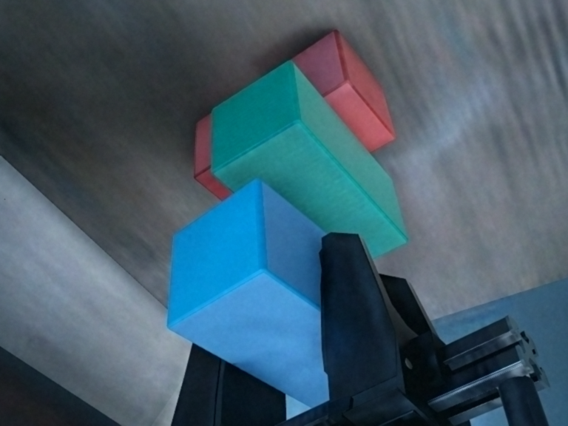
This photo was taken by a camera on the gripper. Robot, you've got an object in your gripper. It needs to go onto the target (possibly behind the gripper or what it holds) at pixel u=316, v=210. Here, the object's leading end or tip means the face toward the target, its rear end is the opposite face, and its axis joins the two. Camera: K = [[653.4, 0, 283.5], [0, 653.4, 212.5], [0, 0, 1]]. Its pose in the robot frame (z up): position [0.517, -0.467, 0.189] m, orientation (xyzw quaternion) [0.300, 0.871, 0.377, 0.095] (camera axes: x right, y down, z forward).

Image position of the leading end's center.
[294, 265]

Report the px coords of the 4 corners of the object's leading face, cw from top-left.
[171, 234], [257, 174], [402, 292], [322, 334]

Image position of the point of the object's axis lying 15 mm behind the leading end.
[298, 311]

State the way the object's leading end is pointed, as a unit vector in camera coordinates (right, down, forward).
[-0.06, -0.71, 0.71]

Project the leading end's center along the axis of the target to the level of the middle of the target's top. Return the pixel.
[288, 206]

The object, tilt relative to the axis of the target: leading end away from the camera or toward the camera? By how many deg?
1° away

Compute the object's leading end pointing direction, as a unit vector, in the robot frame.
[0.01, 0.01, -1.00]

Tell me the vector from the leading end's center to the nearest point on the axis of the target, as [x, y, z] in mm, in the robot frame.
[-5.1, 6.5, 0.0]

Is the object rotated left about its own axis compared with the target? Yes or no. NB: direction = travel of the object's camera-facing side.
Yes

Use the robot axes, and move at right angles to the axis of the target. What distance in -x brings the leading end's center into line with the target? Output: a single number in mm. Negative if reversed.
+5

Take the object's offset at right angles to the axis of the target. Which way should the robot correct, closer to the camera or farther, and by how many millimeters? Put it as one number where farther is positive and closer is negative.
+3 mm

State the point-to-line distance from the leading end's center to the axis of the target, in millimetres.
8
